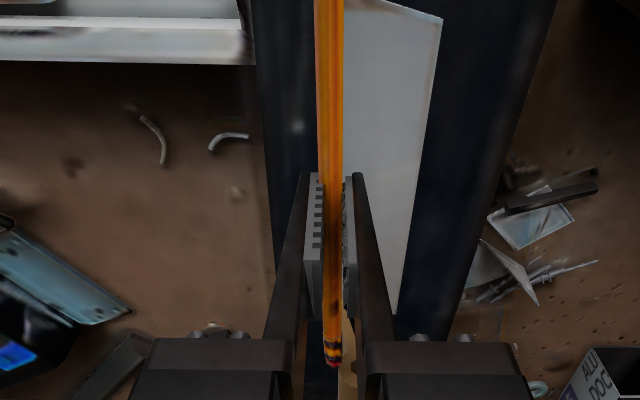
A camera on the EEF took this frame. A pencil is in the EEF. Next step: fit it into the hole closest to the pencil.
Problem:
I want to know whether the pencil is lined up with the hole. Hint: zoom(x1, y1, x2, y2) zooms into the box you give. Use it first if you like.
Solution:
zoom(290, 270, 420, 400)
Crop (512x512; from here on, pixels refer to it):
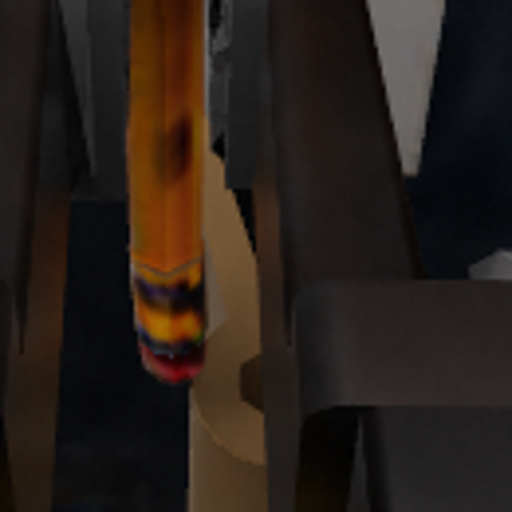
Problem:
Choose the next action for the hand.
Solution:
Shift the pencil 12.3 mm right and 5.6 mm away from the camera. Then push it straight in.
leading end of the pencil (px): [173, 361]
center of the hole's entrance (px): [275, 383]
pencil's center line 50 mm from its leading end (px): [165, 77]
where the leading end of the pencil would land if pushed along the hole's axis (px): [173, 417]
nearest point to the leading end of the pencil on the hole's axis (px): [280, 327]
